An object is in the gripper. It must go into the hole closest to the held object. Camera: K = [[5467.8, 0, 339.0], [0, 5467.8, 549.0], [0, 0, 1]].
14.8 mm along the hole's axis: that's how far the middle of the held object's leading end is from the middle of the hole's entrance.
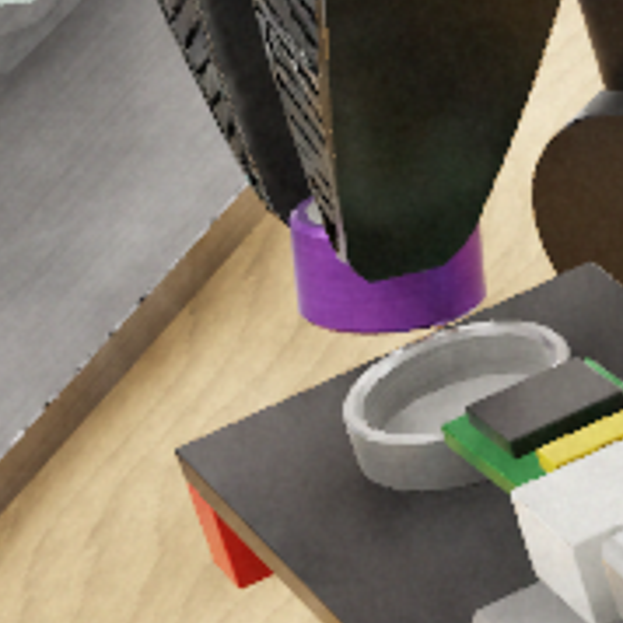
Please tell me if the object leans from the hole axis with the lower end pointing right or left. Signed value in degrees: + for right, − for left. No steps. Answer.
-12
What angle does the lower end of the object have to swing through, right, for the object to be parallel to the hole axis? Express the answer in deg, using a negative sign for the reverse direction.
12
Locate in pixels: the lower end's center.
(392, 305)
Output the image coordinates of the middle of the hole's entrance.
(455, 379)
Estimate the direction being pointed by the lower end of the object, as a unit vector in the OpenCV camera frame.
[0.09, 0.93, 0.35]
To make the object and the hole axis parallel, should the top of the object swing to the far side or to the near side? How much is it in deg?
6 deg to the near side
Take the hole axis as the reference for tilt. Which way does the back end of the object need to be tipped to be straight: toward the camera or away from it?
The back end needs to be tipped toward the camera.
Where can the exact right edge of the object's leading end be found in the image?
(486, 295)
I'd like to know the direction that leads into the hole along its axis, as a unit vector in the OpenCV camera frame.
[0.29, 0.84, 0.45]
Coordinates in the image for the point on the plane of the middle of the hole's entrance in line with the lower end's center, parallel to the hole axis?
(436, 438)
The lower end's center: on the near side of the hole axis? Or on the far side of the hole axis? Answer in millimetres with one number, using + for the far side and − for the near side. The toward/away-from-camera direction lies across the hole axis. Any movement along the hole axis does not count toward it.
-11.1
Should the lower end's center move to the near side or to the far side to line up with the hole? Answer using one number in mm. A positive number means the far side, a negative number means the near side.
11.1
